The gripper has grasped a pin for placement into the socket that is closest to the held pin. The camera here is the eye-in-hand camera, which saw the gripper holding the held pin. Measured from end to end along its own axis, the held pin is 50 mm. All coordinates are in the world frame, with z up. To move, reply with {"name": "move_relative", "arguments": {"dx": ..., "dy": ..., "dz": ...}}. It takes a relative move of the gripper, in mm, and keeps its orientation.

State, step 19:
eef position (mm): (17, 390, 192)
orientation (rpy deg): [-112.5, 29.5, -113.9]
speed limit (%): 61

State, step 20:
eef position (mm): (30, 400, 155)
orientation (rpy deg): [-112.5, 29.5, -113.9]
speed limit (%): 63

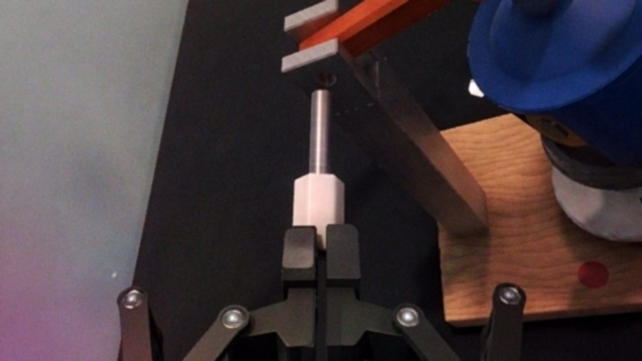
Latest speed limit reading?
63%

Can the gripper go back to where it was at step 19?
{"name": "move_relative", "arguments": {"dx": -13, "dy": -10, "dz": 37}}
